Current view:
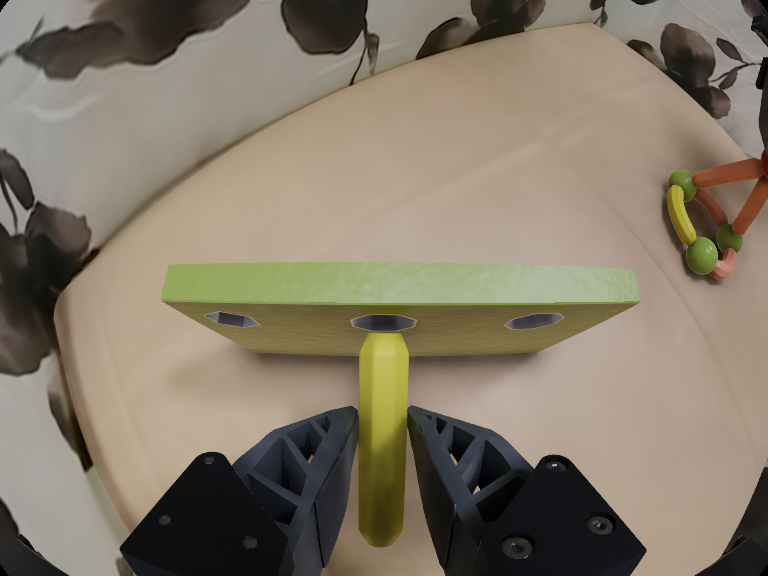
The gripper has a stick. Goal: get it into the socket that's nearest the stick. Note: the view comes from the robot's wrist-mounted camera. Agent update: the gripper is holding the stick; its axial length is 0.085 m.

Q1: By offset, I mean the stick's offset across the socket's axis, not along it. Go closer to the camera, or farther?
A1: Closer.
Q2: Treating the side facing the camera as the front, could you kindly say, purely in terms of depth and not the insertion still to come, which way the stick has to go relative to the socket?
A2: Toward the front
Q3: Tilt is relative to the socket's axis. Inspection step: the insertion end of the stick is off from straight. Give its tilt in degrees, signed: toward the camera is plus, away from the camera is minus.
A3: 12.1°
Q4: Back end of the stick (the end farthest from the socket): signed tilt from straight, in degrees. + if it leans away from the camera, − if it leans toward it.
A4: 12.1°
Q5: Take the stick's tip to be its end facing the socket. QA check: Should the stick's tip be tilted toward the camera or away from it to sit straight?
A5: The tip should be tilted 12.1° away from the camera.
